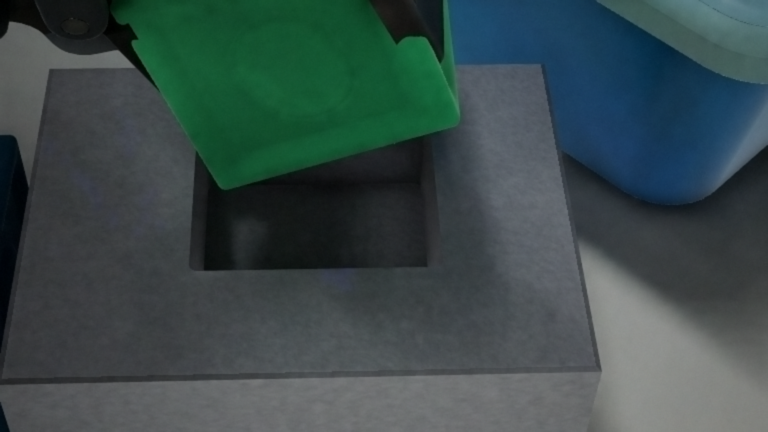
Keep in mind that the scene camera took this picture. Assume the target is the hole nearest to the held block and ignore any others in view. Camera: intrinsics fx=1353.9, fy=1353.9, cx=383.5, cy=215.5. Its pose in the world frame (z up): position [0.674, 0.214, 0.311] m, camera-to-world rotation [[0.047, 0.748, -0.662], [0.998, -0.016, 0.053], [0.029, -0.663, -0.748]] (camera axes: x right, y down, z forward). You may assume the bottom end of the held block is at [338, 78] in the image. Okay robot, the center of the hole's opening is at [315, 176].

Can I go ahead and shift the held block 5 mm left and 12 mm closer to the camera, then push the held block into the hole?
Not yet. Tilt the held block's tail end 21 deg right and 2 deg closer to the camera, pivoting on its bottom. Then make that move, and push it straight in.

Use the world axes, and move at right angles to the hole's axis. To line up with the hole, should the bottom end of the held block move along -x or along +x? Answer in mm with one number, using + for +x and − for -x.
12

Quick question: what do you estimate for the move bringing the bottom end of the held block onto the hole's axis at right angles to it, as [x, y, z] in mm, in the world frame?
[11.8, -5.5, 0.0]

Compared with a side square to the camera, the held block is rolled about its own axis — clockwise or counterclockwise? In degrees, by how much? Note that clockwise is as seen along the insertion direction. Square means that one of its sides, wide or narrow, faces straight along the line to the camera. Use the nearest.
clockwise, 16 deg

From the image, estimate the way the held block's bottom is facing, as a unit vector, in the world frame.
[0.04, 0.36, -0.93]

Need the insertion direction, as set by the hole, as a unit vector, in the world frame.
[0.00, 0.00, -1.00]
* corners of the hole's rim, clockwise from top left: [199, 95], [426, 93], [443, 266], [188, 271]
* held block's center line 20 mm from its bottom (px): [305, 12]
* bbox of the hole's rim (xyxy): [188, 93, 443, 271]
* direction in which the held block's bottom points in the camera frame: [0.33, 0.64, 0.69]
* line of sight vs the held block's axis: 52 deg
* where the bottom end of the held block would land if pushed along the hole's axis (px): [337, 139]
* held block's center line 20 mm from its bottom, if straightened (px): [338, 9]
